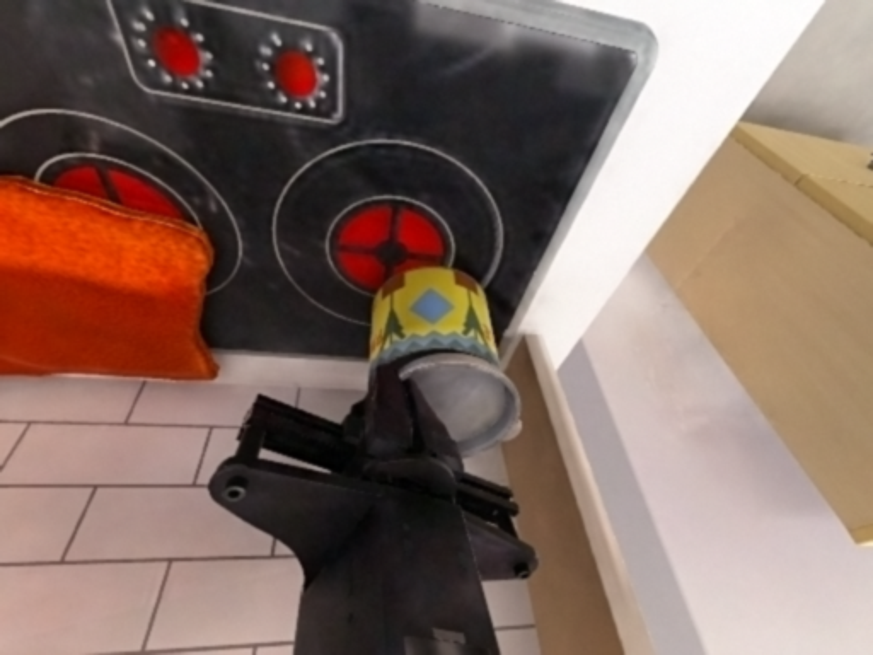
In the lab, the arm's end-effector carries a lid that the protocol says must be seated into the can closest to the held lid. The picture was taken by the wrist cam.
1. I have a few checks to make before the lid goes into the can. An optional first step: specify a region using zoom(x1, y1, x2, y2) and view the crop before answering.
zoom(320, 270, 580, 530)
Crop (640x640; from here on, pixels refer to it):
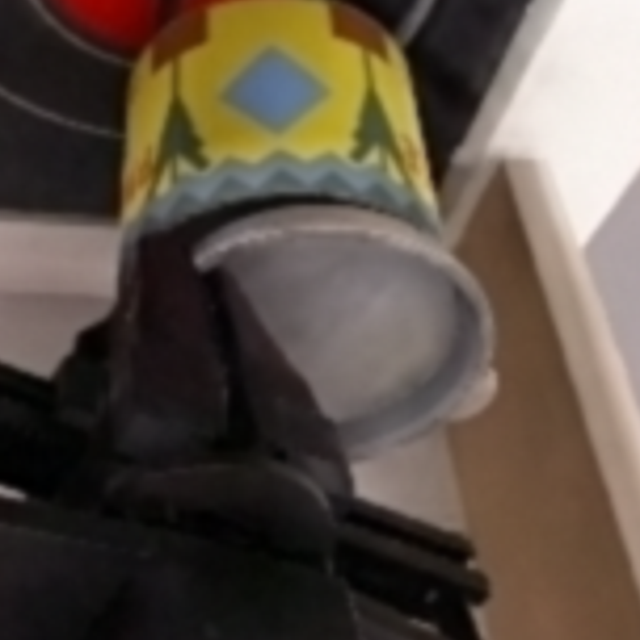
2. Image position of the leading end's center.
(310, 321)
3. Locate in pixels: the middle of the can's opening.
(283, 291)
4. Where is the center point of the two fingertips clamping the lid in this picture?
(166, 298)
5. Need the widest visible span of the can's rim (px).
309 px
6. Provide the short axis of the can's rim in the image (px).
166 px
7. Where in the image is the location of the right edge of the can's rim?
(437, 278)
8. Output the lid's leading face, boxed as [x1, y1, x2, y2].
[154, 203, 463, 418]
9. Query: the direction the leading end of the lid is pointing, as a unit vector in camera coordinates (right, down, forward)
[-0.05, -0.59, 0.80]
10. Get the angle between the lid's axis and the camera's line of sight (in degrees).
47°
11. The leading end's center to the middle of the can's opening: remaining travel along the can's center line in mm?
6.6 mm
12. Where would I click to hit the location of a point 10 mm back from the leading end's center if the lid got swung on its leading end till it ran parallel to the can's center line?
(315, 369)
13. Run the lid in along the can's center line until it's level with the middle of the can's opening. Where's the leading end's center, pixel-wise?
(308, 291)
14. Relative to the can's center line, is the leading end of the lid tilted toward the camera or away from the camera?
away
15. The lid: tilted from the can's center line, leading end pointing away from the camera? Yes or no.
yes
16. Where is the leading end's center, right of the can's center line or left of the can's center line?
right
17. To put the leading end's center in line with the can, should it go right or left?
left
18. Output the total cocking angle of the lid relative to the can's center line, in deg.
12°
